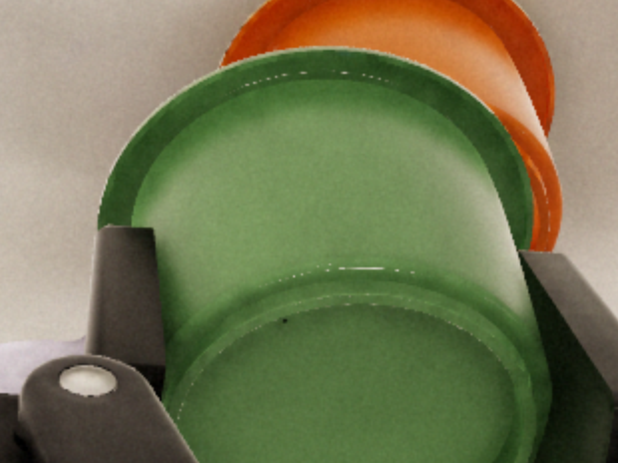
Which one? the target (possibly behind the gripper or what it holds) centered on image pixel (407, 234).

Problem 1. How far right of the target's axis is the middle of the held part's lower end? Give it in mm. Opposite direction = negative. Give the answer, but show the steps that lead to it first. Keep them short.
Leading end at (311, 228), target at (407, 234)
Gap along the axis ≈ 5.2 mm
Pushed straight on, it lands at (308, 204)
Its miss has a component of 92.9 px left
Scale that way ≈ 7.71 px/mm
Offset = 92.9 / 7.71 = 12.0 mm
Answer: -12.0
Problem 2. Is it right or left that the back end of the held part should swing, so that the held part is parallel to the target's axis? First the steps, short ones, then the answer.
Leading end at (311, 228)
30 mm back along its center line: (340, 392)
If it were straight, that would be at (331, 389)
The difference has a component of 8.4 px right
At about 9.19 px/mm, that's 8.4 / 9.19 = 0.9 mm
Its back end leans asin(0.9 / 30) = 2° that way, so its leading end points left
Answer: left
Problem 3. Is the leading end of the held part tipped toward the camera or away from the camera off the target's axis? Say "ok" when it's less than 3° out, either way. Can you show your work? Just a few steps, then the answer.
If it were straight, the held part would be seen about 36° from end-on
It's seen about 37° from end-on
Its back end leans 37 - 36 = 1° away from the camera, so its leading end points toward the camera
Answer: ok
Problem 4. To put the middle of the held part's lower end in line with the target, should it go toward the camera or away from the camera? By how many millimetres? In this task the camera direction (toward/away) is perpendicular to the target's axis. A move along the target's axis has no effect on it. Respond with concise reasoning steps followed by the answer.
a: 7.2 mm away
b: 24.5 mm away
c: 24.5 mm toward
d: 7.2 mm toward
Leading end at (311, 228), target at (407, 234)
Gap along the axis ≈ 5.2 mm
Pushed straight on, it lands at (308, 204)
Its miss has a component of 44.4 px toward the camera
Scale that way ≈ 6.18 px/mm
Offset = 44.4 / 6.18 = 7.2 mm
Answer: a
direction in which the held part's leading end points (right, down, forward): [0.03, -0.52, 0.85]
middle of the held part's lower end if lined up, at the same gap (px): (413, 258)
